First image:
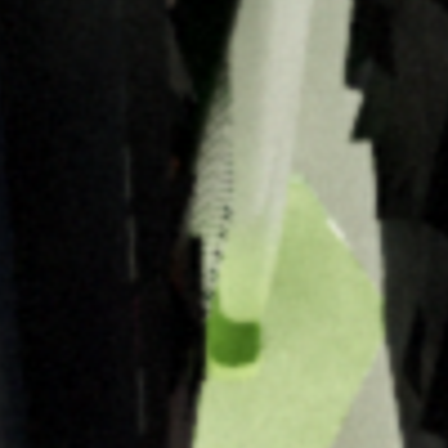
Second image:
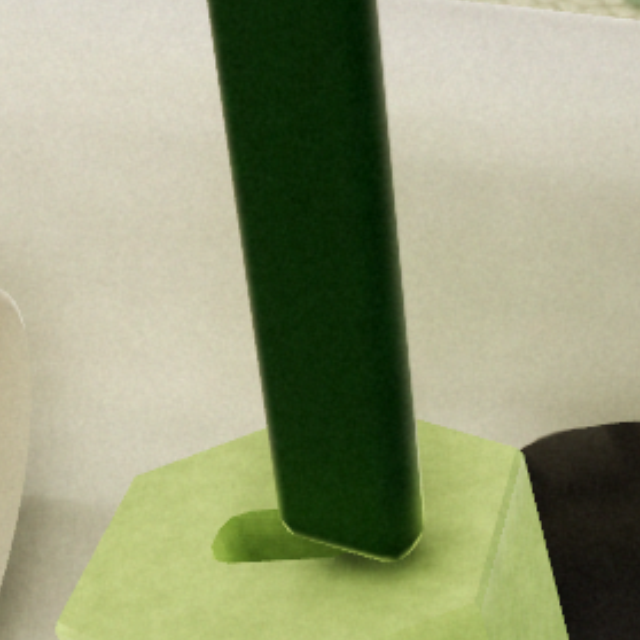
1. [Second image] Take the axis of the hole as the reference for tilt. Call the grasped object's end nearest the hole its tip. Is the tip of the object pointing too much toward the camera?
No
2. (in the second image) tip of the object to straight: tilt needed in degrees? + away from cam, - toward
-5°
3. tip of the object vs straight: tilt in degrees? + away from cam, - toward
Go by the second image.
+5°
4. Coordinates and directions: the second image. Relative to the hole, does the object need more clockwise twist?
No.
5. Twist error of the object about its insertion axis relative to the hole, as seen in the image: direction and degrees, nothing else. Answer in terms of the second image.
clockwise 17°
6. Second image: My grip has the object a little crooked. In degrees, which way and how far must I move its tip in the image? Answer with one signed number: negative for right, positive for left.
-8°
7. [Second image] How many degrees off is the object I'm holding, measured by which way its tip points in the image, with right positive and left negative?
-8°
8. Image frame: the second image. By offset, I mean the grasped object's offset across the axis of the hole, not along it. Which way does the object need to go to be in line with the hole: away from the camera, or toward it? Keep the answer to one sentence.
It needs to go away from the camera.
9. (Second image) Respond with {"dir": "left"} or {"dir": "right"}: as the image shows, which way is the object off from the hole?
{"dir": "right"}
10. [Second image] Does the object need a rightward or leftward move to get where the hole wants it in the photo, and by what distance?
Leftward, 3.7 mm
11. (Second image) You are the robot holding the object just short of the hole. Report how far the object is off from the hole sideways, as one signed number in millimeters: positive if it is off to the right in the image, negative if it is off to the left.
+3.7 mm
